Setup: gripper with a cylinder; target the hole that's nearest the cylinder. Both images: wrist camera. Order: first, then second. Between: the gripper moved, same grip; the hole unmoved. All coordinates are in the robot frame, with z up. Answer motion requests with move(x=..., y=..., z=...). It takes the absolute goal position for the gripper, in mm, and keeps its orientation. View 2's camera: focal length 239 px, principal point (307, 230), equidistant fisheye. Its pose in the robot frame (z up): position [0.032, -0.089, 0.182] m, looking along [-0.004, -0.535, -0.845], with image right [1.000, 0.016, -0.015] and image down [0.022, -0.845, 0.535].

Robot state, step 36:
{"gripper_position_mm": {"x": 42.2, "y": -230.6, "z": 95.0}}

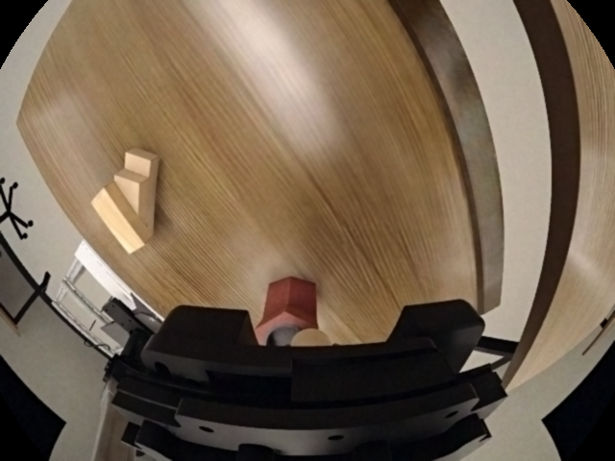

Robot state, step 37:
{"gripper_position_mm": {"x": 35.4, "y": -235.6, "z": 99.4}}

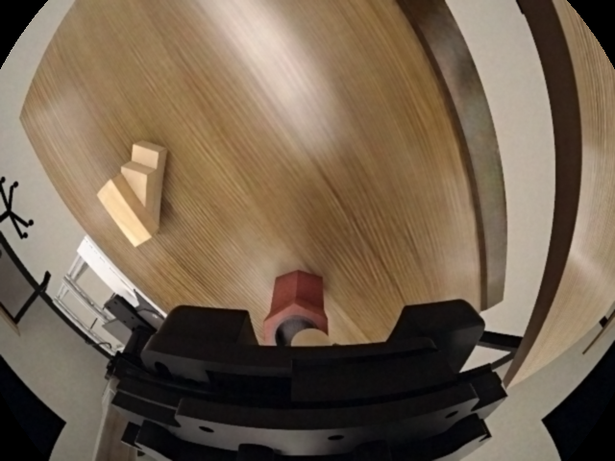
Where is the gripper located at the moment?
{"x": 35.4, "y": -235.6, "z": 99.4}
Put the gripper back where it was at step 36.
move(x=42.2, y=-230.6, z=95.0)
